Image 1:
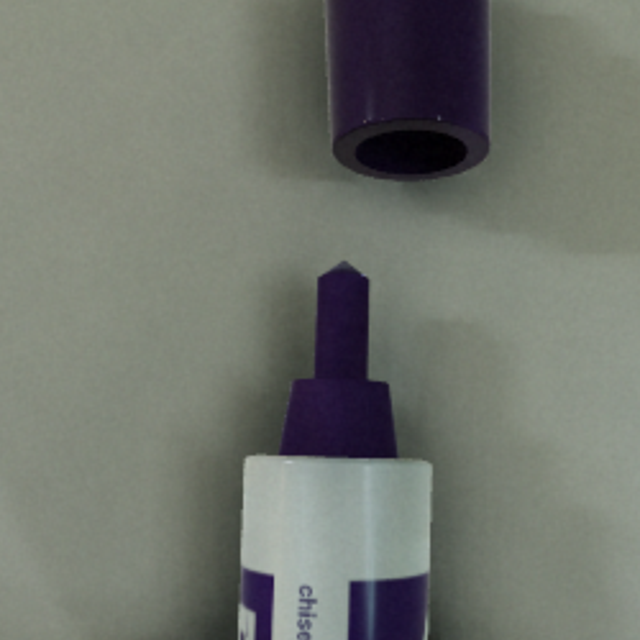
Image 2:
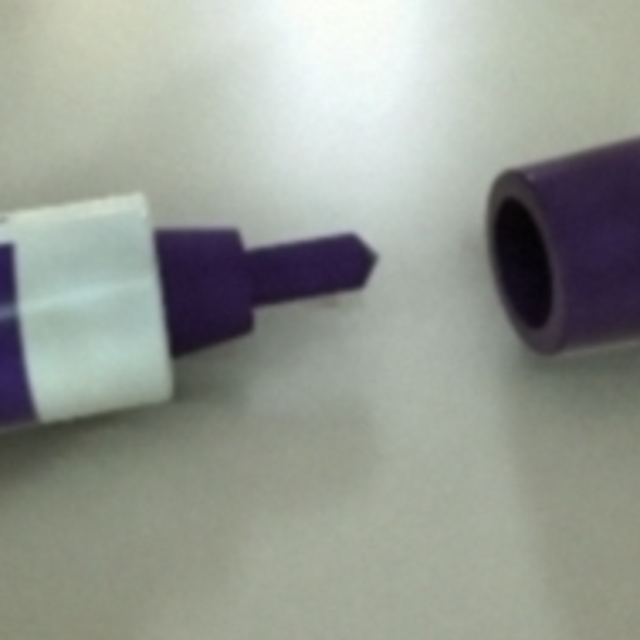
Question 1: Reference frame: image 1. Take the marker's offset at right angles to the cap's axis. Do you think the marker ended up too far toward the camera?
No
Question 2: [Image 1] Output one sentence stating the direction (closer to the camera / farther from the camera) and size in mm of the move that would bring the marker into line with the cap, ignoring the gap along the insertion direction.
Move it 2 mm closer to the camera.
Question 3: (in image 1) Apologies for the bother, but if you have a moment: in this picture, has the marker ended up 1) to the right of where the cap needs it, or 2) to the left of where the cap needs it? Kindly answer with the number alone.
2
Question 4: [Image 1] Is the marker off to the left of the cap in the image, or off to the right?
It's off to the left.
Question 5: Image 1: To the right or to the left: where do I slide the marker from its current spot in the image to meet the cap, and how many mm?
To the right, 7 mm
